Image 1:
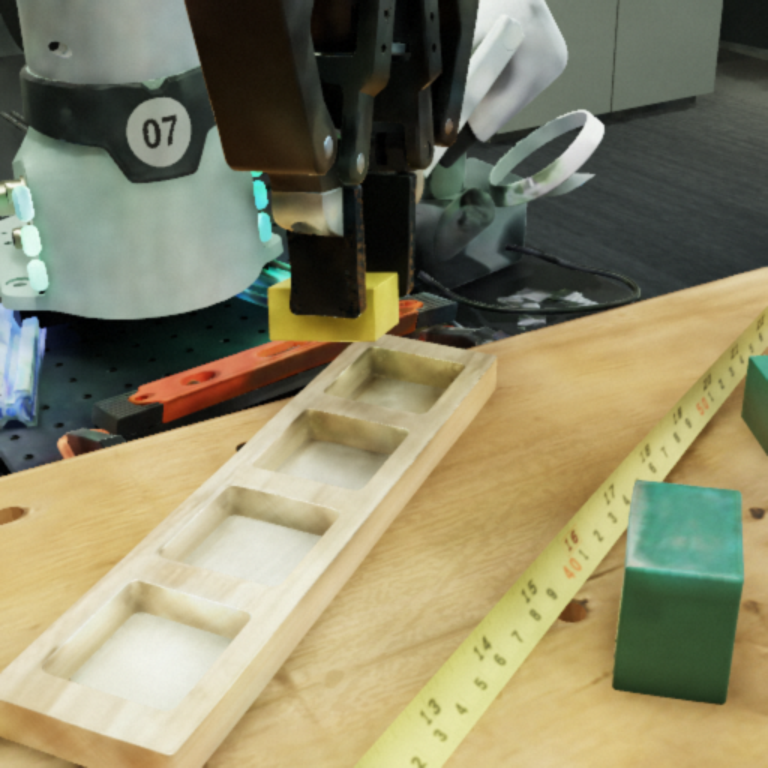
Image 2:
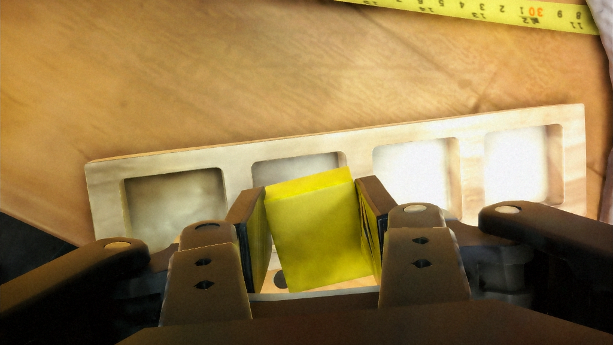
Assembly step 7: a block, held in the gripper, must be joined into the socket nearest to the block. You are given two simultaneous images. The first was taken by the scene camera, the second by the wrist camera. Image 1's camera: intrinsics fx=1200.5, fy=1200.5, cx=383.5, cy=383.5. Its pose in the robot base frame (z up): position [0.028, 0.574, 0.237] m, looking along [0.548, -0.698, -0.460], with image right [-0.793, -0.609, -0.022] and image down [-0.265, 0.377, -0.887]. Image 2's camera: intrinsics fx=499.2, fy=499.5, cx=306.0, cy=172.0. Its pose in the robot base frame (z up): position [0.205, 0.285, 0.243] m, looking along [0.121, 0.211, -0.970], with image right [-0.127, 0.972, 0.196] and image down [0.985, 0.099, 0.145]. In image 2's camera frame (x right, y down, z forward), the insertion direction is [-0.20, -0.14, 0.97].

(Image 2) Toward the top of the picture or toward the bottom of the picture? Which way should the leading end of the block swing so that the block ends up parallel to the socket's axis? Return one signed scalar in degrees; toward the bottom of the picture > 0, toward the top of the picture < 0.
8
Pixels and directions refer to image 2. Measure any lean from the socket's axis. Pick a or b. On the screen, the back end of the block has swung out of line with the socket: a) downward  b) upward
a
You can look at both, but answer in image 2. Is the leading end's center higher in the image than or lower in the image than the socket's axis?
Higher
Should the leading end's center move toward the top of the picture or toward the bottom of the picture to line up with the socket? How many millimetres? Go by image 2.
Down, 2 mm
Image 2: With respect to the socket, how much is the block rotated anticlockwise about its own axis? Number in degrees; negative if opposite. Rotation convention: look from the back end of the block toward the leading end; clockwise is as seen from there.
10
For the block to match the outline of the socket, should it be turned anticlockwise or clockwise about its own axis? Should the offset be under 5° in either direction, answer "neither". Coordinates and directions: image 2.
Clockwise
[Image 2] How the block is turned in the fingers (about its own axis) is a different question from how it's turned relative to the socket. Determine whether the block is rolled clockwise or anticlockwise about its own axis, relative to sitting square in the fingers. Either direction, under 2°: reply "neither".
Anticlockwise
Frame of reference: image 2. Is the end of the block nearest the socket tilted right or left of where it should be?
right
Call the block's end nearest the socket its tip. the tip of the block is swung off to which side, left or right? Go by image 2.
right
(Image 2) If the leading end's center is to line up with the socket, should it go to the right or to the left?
Right
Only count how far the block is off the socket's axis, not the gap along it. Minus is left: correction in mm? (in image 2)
2 mm
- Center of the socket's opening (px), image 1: [331, 447]
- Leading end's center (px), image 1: [336, 332]
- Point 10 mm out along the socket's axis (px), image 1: [330, 419]
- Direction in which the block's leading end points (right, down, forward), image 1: [0.04, 0.97, 0.24]
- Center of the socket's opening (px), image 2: [303, 202]
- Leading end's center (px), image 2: [319, 220]
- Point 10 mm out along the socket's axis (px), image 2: [308, 207]
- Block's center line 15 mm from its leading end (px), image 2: [320, 238]
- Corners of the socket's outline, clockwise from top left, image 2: [249, 162], [344, 149], [353, 239], [261, 254]
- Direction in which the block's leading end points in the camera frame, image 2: [0.00, -0.28, 0.96]
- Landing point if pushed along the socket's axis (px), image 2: [297, 197]
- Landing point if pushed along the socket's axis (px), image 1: [341, 446]
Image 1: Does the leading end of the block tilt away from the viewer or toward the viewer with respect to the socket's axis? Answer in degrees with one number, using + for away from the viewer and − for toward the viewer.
-14
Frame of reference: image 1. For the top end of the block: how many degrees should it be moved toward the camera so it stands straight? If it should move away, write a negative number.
+14°
